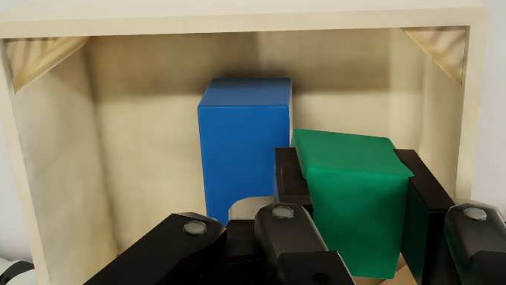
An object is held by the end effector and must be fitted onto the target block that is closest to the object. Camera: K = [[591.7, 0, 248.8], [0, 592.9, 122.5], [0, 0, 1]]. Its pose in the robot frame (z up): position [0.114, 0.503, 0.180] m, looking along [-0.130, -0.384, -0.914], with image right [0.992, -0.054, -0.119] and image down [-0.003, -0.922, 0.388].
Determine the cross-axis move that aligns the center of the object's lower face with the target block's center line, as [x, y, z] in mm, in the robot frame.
[-28.6, -11.4, 0.0]
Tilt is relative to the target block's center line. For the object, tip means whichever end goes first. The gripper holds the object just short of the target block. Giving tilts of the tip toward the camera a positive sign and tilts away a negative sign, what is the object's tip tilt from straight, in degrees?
-4°
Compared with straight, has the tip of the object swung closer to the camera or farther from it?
farther
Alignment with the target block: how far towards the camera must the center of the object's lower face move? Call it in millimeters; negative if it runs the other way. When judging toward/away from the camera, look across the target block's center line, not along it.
-15.1
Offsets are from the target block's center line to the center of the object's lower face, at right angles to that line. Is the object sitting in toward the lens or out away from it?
in
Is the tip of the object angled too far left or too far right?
Too far left
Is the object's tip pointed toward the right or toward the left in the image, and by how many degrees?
Toward the left, 9°
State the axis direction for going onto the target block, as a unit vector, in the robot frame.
[0.00, 0.00, -1.00]
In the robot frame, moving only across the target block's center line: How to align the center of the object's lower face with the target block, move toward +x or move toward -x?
-x
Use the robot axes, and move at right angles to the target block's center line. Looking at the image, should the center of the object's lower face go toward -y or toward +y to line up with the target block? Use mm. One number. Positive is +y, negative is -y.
-11.4
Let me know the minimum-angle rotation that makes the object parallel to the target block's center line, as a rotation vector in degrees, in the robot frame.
[3, -9, 0]
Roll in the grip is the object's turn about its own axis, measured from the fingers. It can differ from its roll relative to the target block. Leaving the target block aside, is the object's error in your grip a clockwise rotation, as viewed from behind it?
Yes
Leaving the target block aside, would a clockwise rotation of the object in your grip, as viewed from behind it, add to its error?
Yes
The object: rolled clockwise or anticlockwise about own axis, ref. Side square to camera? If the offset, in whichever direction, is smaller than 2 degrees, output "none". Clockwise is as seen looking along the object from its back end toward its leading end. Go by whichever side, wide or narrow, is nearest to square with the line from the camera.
Clockwise
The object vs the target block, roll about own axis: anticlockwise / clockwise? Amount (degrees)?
Clockwise, 10 degrees
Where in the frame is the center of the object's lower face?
(333, 179)
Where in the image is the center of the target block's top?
(246, 190)
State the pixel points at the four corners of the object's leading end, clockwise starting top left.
(293, 127), (390, 137), (370, 228), (278, 219)
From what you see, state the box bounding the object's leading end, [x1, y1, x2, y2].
[278, 127, 390, 228]
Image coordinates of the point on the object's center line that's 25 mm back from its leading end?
(350, 220)
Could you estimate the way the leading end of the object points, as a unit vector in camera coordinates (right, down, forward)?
[-0.04, -0.33, 0.94]
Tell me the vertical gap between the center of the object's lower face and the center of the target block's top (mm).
13.0 mm
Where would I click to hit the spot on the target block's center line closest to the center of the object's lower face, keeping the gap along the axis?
(241, 210)
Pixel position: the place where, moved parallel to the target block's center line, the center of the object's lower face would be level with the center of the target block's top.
(332, 160)
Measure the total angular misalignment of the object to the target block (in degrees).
10 degrees
